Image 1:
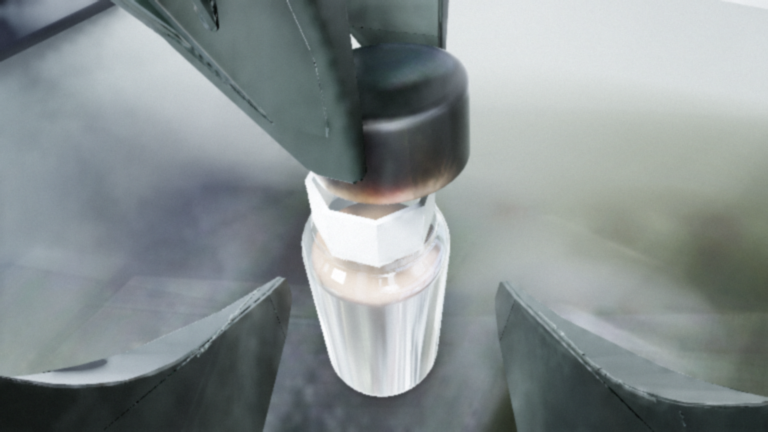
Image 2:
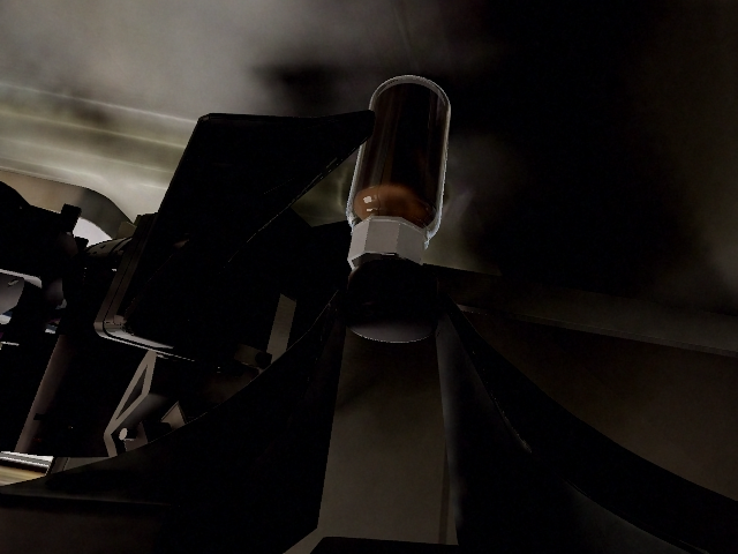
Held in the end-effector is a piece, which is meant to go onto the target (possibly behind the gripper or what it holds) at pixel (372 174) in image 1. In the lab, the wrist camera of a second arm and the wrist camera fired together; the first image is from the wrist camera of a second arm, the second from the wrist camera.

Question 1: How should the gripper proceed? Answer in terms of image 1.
Tilt the piece's tail end 5.1 degrees to the right and 6.9 degrees toward the viewer, pivoting on its leading end. Move the piece 4.4 mm to the left and 2.2 mm toward the viewer. Then slide it straight on.

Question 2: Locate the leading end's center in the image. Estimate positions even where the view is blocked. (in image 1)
(389, 153)

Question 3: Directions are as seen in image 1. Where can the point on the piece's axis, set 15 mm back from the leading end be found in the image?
(382, 95)

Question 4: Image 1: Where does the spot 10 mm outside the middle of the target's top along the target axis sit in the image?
(370, 141)

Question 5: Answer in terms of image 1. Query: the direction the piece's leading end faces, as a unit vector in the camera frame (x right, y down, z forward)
[0.11, 0.73, 0.67]

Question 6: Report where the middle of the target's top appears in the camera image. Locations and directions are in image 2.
(385, 269)

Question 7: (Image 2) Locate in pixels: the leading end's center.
(393, 283)

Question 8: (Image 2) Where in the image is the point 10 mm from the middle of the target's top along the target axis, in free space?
(381, 291)

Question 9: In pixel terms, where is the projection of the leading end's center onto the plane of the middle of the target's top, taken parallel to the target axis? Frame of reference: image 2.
(394, 273)

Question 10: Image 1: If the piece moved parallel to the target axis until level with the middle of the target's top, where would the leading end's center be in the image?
(390, 167)

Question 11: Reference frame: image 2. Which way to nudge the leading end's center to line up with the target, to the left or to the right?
Left

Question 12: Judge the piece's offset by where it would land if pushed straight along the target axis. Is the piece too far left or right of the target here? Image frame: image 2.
right
